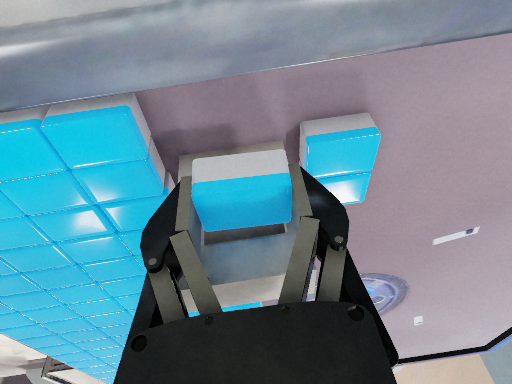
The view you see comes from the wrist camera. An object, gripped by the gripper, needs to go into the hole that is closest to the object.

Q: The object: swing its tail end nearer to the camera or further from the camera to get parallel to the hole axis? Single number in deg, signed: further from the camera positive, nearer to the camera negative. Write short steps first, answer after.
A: If it were straight, the object would be seen about 38° from end-on
It's seen about 34° from end-on
Its tail end leans 38 - 34 = 4° nearer to the camera, so its leading end points further from the camera
Final answer: 4

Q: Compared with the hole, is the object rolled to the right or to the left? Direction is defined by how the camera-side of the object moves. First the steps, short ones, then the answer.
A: Across its leading end, its midline runs from [204, 214] to [287, 204]
Matched to the hole, that would run from [204, 215] to [287, 203]
So it's rolled about 2° to the left
Final answer: Left

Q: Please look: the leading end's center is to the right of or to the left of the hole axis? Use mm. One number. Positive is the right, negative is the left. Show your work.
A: Leading end at [246, 209], hole at [241, 220]
Gap along the axis ≈ 8.4 mm
Pushed straight in, it lands at [247, 217]
Its miss has a component of 6.4 px to the right
Scale that way ≈ 1.59 px/mm
Offset = 6.4 / 1.59 = 4.0 mm
Final answer: 4.0

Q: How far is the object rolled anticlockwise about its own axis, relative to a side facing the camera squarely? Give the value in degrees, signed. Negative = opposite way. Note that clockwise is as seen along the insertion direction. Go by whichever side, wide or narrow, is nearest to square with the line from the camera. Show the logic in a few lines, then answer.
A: Across its leading end, its midline runs from [204, 214] to [287, 204]
Square to the camera, that would run from [204, 216] to [287, 202]
So it's rolled about 4° clockwise
Final answer: -4

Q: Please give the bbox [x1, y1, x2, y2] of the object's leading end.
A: [204, 187, 290, 233]

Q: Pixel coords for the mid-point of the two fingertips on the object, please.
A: [242, 183]

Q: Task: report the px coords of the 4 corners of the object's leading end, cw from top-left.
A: [204, 196], [284, 187], [290, 223], [204, 233]

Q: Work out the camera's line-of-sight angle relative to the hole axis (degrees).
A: 37 deg

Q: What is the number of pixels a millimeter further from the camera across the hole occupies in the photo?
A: 1.3
